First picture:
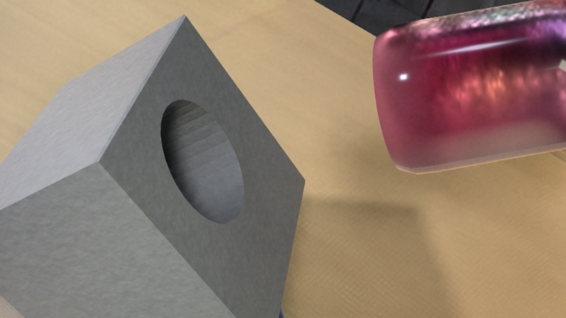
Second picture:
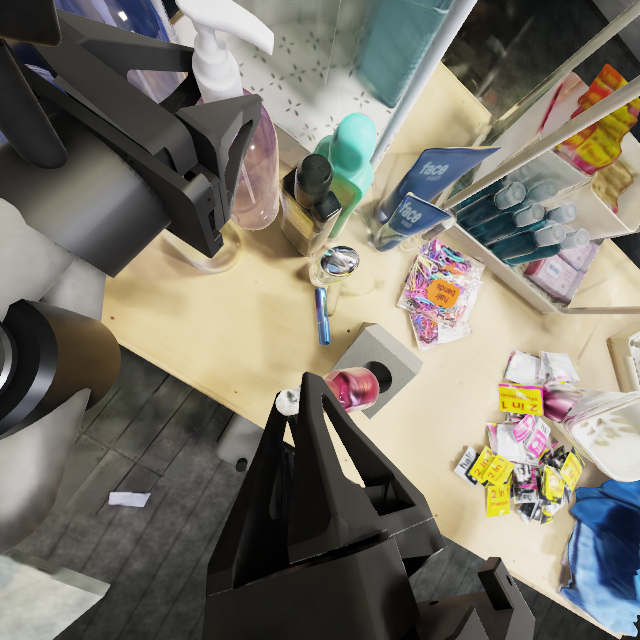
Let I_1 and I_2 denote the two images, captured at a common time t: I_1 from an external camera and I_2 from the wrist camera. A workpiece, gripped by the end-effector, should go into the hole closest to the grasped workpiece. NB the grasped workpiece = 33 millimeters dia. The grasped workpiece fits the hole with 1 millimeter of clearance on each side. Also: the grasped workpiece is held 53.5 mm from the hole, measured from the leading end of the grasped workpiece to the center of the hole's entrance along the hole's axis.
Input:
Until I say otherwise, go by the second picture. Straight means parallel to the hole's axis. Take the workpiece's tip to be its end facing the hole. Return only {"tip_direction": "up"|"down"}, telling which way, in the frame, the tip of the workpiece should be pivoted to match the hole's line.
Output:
{"tip_direction": "up"}

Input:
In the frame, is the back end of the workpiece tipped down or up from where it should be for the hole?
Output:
up

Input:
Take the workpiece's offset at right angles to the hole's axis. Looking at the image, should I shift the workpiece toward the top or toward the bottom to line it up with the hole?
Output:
Shift it toward the bottom of the image.

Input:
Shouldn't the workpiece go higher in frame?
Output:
No

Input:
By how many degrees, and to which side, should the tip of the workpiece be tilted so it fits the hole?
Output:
9° to the left

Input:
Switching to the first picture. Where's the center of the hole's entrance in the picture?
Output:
(205, 160)

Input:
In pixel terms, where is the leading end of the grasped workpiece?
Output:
(388, 103)

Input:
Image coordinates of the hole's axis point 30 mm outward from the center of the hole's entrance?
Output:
(301, 115)

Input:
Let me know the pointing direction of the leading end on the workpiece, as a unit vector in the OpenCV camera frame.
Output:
[-0.93, 0.15, 0.34]

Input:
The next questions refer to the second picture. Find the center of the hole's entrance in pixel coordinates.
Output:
(375, 377)

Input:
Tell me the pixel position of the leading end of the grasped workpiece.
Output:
(362, 386)

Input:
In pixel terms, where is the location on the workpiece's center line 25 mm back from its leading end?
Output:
(347, 390)

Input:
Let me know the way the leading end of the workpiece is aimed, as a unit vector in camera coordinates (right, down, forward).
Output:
[0.63, 0.13, 0.76]

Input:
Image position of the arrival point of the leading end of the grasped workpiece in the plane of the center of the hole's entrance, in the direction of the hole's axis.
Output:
(380, 370)

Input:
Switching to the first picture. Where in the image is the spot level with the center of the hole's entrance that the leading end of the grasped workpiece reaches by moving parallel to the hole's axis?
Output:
(198, 188)

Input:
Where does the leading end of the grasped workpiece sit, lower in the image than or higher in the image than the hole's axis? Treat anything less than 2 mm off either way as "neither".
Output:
lower

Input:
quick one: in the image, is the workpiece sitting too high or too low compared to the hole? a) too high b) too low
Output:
b
